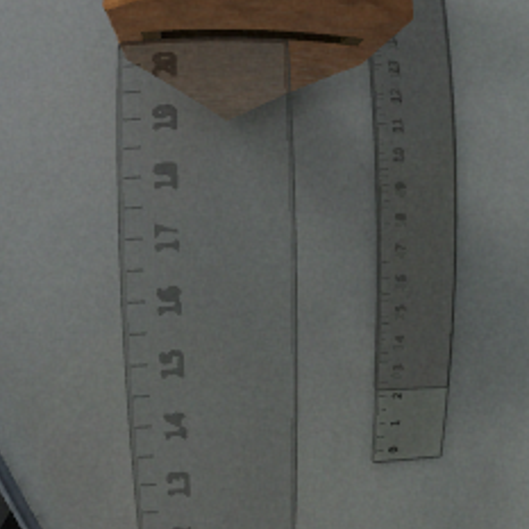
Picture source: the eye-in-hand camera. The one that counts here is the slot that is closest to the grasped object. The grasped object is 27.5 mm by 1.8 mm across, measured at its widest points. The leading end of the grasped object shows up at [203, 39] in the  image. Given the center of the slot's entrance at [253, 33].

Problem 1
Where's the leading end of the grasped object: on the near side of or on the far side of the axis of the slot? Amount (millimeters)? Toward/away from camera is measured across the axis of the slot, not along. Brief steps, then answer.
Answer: Leading end at [203, 39], slot at [253, 33]
Gap along the axis ≈ 0.3 mm
Pushed straight in, it lands at [203, 37]
Its miss has a component of 3.3 px to the far side
Scale that way ≈ 2.02 px/mm
Offset = 3.3 / 2.02 = 1.6 mm
Answer: 1.6 mm to the far side
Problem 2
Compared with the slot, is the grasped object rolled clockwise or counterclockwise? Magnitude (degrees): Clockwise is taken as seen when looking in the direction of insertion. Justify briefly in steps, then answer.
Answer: Across its leading end, its midline runs from [118, 44] to [287, 41]
Matched to the slot, that would run from [118, 44] to [287, 41]
So it's rolled about 0°
Answer: 0 deg
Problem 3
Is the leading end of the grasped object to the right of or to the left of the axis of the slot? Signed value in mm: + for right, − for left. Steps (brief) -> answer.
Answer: Leading end at [203, 39], slot at [253, 33]
Gap along the axis ≈ 0.3 mm
Pushed straight in, it lands at [203, 37]
Its miss has a component of 50.6 px left
Scale that way ≈ 6.26 px/mm
Offset = 50.6 / 6.26 = 8.1 mm
Answer: -8.1
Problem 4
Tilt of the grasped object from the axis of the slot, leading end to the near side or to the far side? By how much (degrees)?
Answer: 8 deg to the far side
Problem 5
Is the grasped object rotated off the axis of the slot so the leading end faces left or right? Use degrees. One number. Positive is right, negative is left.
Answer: -1
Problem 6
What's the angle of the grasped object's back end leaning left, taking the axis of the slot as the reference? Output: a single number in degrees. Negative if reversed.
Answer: -1
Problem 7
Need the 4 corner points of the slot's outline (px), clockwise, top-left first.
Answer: [159, 31], [346, 37], [340, 43], [161, 38]
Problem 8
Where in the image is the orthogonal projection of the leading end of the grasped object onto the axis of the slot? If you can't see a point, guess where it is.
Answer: [253, 35]
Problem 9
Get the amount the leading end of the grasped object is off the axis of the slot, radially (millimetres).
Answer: 8.3
